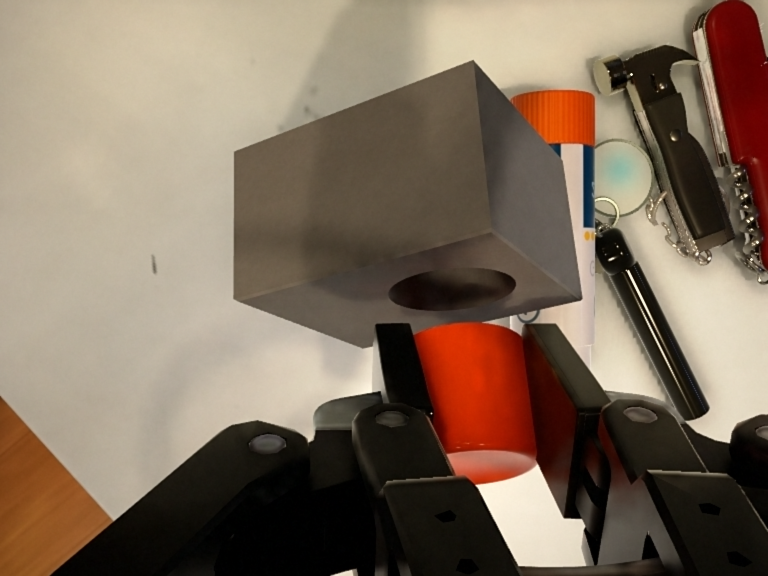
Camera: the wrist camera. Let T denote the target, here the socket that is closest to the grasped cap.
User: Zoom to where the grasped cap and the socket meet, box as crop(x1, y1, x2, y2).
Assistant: crop(320, 170, 630, 480)
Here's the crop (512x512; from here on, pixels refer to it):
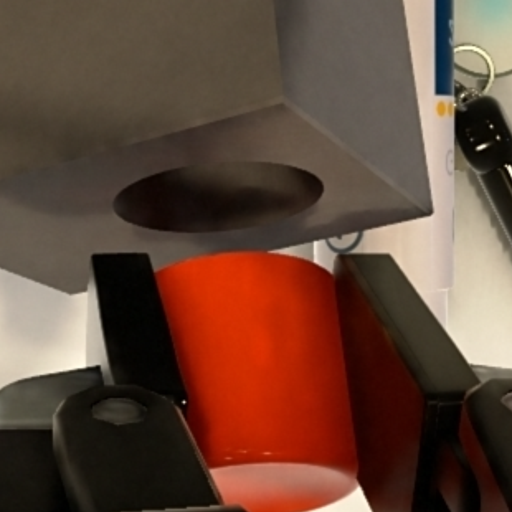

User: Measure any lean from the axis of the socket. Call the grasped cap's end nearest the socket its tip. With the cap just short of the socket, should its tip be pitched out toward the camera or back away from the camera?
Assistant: Out toward the camera

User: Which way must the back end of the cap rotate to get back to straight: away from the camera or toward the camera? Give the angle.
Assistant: Away from the camera, 9°

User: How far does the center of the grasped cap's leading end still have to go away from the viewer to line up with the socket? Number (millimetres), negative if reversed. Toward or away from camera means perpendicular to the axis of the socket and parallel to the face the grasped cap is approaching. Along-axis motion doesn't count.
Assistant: 4.4

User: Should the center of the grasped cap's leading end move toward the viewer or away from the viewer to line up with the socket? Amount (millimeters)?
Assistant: 4.4 mm away

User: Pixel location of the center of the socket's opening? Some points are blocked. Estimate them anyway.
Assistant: (217, 199)

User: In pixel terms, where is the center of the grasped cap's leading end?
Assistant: (230, 298)

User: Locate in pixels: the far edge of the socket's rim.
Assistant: (220, 231)

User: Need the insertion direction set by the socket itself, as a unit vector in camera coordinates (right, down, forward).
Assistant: [-0.06, -0.94, 0.34]

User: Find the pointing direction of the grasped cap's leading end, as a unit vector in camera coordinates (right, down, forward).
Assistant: [-0.05, -0.88, 0.48]

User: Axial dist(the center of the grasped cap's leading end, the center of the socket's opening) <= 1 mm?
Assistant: no

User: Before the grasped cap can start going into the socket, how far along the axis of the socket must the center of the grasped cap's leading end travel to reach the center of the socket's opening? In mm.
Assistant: 14.8 mm

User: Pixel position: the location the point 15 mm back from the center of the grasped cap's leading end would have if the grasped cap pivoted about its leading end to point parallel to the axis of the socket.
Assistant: (241, 415)

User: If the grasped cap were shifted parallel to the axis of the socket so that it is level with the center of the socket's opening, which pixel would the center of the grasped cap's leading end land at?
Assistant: (220, 188)

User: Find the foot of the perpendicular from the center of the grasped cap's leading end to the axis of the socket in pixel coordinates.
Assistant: (227, 307)
